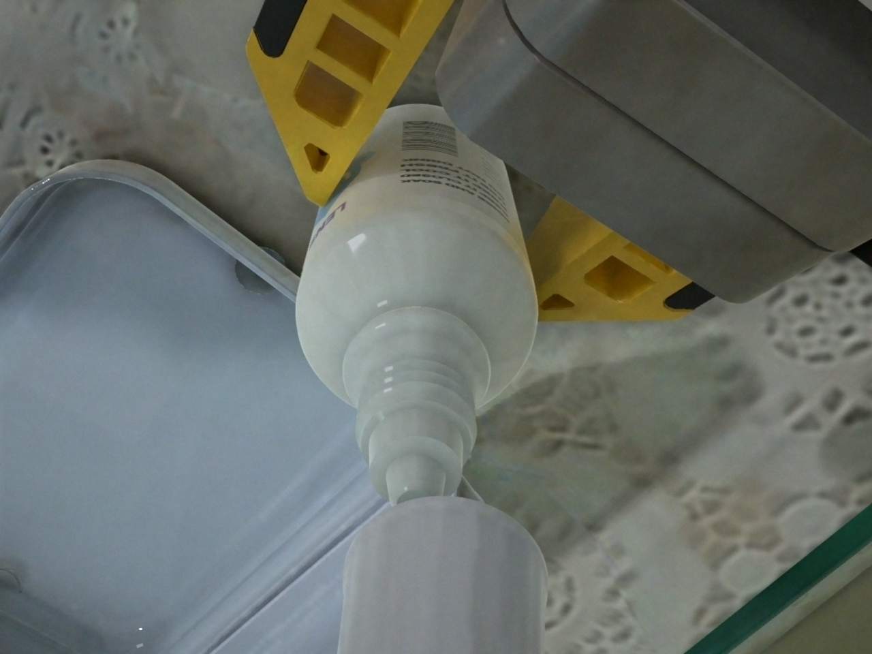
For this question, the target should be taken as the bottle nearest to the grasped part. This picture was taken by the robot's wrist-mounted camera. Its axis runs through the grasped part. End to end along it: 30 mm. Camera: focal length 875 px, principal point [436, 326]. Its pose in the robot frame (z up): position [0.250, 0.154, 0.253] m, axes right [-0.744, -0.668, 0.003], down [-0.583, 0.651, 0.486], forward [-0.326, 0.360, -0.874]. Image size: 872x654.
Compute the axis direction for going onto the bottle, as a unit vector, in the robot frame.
[0.00, 0.00, -1.00]
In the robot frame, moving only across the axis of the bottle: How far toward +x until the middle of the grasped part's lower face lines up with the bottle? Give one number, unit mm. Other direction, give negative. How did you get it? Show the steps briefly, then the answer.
Move to the right ≈ -3.8 mm, along [-0.75, -0.66, 0.00]
Move further from the camera ≈ -1.9 mm, along [-0.66, 0.75, 0.00]
x: -3.8 × -0.75 + -1.9 × -0.66 = 4.1 mm
So: 4.1
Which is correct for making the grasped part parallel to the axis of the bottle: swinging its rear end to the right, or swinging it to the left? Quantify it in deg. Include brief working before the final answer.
Leading end at [445, 578]
10 mm back along its center line: [441, 637]
If it were straight, that would be at [446, 644]
The difference has a component of 4.8 px to the left
At about 8.96 px/mm, that's 4.8 / 8.96 = 0.5 mm
Its rear end leans asin(0.5 / 10) = 3° that way, so its leading end points to the right
So: 3 deg right
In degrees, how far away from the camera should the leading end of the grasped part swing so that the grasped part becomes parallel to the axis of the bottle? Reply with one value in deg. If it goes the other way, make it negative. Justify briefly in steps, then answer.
Leading end at [445, 578]
10 mm back along its center line: [441, 637]
If it were straight, that would be at [446, 644]
The difference has a component of 6.6 px nearer to the camera
At about 6.27 px/mm, that's 6.6 / 6.27 = 1.1 mm
Its rear end leans asin(1.1 / 10) = 6° that way, so its leading end points further from the camera
So: -6
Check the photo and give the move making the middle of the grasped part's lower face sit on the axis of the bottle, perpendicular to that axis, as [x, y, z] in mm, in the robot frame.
[4.2, 1.1, 0.0]
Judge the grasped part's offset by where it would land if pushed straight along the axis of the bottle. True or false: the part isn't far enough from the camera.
False
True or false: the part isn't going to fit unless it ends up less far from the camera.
True
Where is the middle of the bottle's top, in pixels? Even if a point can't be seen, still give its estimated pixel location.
[415, 504]
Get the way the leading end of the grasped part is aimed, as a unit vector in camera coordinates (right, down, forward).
[0.05, -0.39, 0.92]
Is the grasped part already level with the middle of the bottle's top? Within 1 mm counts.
no
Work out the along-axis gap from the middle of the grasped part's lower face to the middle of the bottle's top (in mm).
11.4
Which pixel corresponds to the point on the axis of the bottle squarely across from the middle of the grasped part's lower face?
[413, 567]
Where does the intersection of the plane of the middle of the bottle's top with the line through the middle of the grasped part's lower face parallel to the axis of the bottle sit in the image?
[444, 515]
